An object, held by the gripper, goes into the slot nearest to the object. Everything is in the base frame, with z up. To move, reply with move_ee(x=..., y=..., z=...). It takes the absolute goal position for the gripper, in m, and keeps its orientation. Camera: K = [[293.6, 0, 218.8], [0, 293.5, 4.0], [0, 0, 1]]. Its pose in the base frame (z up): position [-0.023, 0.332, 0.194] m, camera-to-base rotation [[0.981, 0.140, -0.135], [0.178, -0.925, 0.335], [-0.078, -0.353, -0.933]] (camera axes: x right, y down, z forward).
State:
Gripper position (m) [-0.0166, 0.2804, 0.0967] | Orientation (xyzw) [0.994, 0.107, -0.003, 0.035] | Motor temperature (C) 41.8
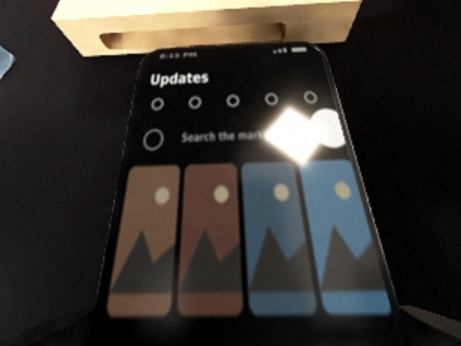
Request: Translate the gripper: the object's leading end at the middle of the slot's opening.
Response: move_ee(x=-0.0337, y=0.2822, z=0.0977)
